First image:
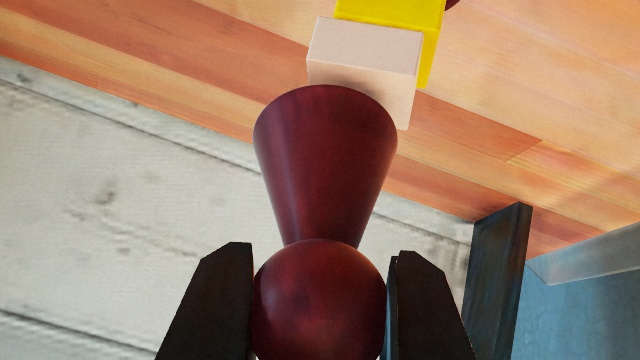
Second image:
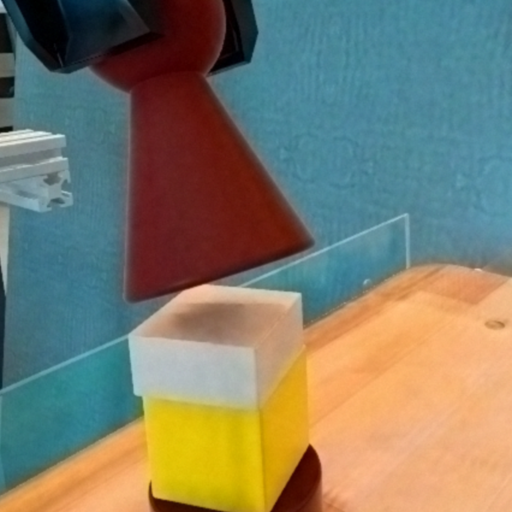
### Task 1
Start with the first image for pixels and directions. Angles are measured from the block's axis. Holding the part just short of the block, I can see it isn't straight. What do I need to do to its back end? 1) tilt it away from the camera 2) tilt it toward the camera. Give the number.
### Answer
1

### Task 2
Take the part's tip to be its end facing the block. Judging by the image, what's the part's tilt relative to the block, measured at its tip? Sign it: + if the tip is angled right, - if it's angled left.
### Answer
-9°

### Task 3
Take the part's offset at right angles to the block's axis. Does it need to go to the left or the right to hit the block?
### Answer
right

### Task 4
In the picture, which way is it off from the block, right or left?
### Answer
left

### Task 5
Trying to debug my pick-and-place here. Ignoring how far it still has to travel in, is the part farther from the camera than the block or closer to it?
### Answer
Farther

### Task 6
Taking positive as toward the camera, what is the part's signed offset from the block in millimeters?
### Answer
-6 mm
